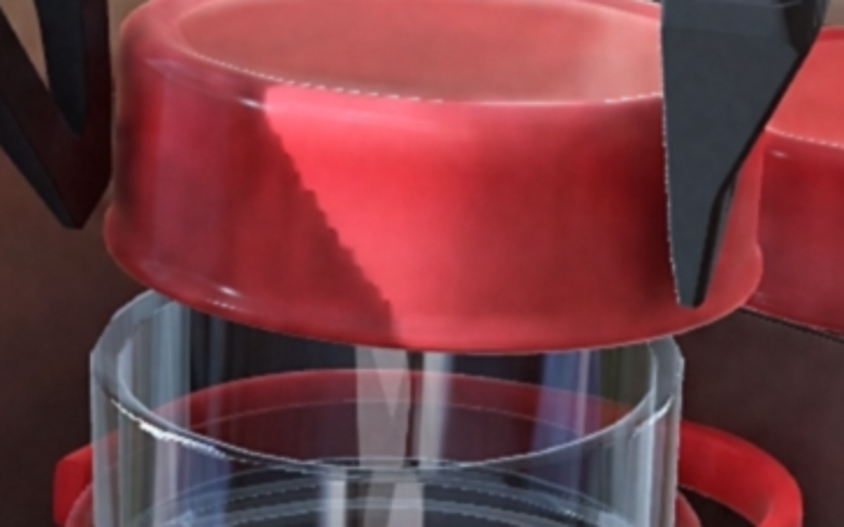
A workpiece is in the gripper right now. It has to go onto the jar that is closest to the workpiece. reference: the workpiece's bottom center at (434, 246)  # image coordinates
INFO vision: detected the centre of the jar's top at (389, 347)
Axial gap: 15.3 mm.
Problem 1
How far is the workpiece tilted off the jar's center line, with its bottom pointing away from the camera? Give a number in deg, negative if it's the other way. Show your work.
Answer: If it were straight, the workpiece would be seen about 70° from end-on
It's seen about 73° from end-on
Its tail end leans 73 - 70 = 3° further from the camera, so its bottom points nearer to the camera
Answer: -3

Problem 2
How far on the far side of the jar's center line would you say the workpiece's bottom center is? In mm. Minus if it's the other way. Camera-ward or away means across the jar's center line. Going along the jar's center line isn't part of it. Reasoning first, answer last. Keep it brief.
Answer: Bottom at (434, 246), jar at (389, 347)
Gap along the axis ≈ 15.3 mm
Pushed straight on, it lands at (432, 330)
Its miss has a component of 17.3 px further from the camera
Scale that way ≈ 2.23 px/mm
Offset = 17.3 / 2.23 = 7.8 mm
Answer: 7.8

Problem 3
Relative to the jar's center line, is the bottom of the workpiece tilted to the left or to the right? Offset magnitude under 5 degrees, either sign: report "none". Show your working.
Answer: Bottom at (434, 246)
30 mm back along its center line: (445, 71)
If it were straight, that would be at (438, 73)
The difference has a component of 6.7 px to the right
At about 6.1 px/mm, that's 6.7 / 6.1 = 1.1 mm
Its tail end leans asin(1.1 / 30) = 2° that way, so its bottom points to the left
Answer: none
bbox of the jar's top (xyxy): [91, 246, 680, 470]
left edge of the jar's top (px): (93, 341)
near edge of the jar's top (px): (384, 471)
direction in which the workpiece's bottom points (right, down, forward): [-0.07, 0.95, 0.30]
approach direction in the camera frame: [-0.03, 0.94, 0.35]
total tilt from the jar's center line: 4 degrees
